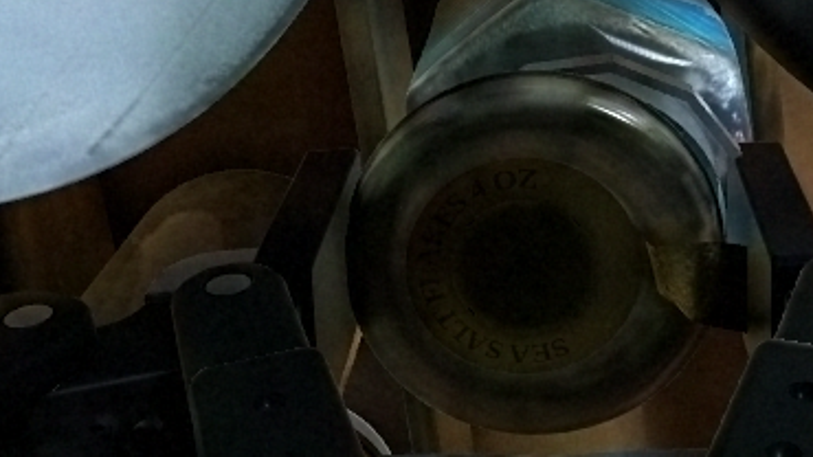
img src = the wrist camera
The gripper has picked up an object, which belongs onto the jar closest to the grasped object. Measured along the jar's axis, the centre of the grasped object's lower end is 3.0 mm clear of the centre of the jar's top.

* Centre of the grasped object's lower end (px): (534, 247)
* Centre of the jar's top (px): (590, 218)
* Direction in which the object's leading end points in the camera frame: [-0.01, -0.25, 0.97]
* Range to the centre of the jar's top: 18.0 cm
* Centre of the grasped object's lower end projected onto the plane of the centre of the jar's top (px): (535, 237)
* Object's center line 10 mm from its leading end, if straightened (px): (533, 283)
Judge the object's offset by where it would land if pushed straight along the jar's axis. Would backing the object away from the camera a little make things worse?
Yes
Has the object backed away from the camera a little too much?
Yes
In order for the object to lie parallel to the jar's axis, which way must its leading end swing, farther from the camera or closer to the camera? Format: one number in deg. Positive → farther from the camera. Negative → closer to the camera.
0.5
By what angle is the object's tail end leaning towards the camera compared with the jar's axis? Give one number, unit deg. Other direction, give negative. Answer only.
-0.5
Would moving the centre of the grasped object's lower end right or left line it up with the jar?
Right
